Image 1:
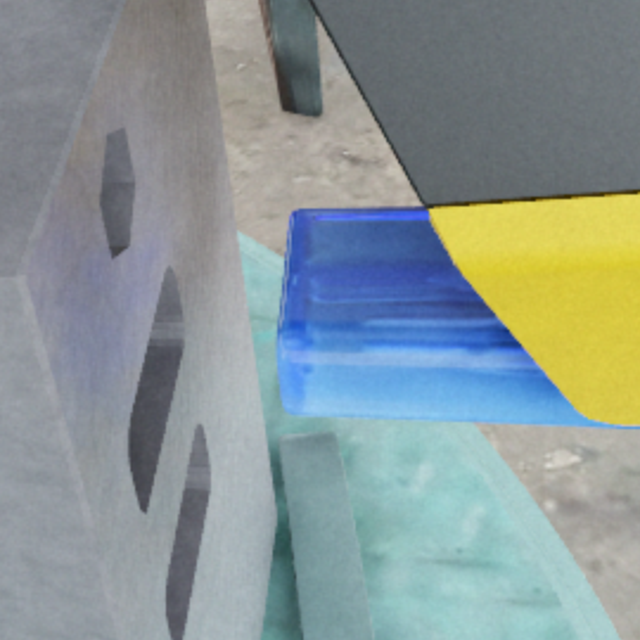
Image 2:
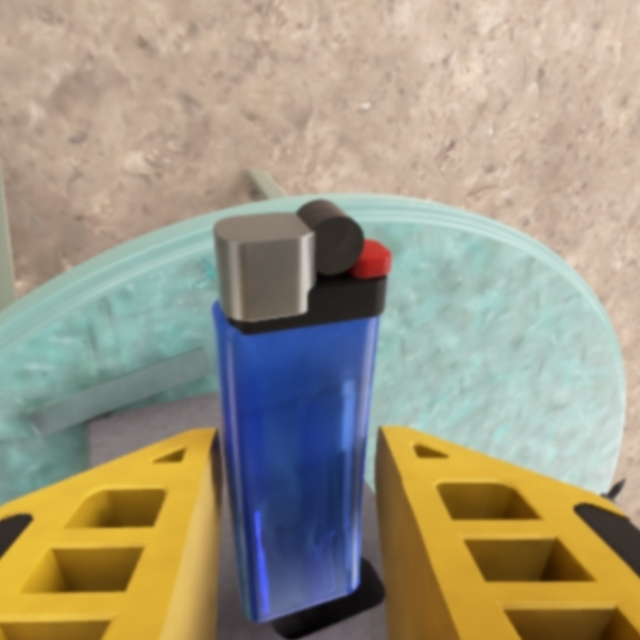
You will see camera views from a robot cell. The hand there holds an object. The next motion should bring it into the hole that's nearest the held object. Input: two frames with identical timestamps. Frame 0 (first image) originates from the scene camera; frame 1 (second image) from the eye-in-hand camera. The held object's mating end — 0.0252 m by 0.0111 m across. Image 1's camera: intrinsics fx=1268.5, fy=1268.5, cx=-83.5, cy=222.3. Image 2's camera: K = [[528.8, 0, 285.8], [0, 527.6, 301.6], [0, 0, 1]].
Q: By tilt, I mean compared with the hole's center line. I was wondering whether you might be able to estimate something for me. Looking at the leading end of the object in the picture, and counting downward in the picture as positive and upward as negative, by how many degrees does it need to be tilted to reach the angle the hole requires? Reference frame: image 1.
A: -1.6°

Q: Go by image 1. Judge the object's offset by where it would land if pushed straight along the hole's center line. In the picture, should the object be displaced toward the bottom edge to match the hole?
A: Yes

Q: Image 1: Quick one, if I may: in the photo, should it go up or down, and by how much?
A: Down, 8.4 mm

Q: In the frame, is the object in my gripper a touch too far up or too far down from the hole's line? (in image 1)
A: up

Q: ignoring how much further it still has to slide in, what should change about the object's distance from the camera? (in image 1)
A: make it closer

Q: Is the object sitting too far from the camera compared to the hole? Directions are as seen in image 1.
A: Yes
